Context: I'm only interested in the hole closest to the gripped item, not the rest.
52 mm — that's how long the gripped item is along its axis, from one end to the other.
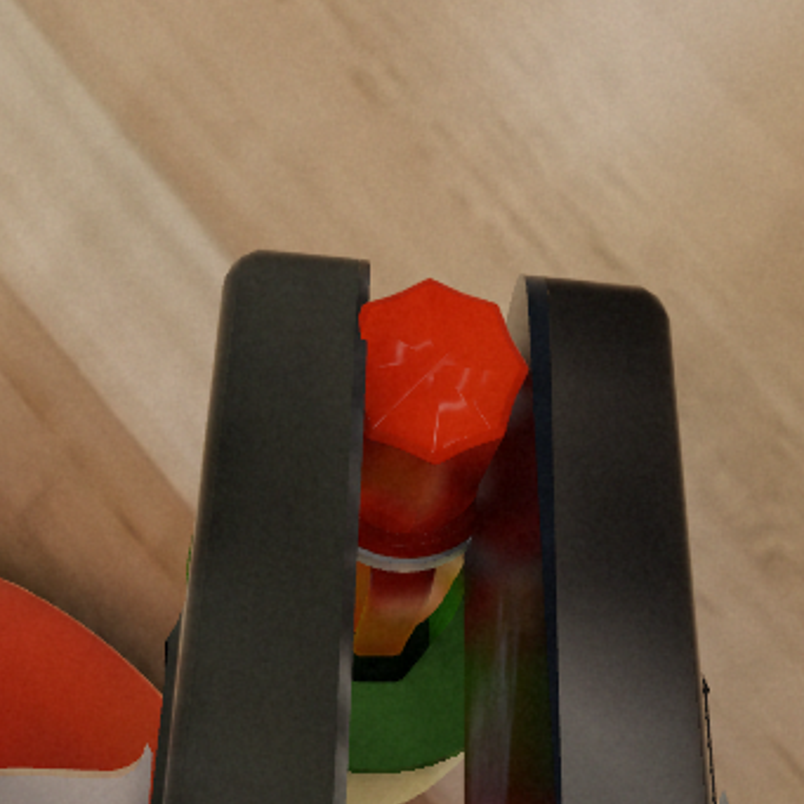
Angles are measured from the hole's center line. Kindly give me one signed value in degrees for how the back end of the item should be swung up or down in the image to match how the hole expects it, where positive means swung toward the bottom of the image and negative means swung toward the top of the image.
-2°

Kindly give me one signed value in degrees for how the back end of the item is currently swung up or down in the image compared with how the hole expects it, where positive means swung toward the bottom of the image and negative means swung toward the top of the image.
+2°

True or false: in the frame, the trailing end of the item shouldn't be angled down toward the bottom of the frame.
True
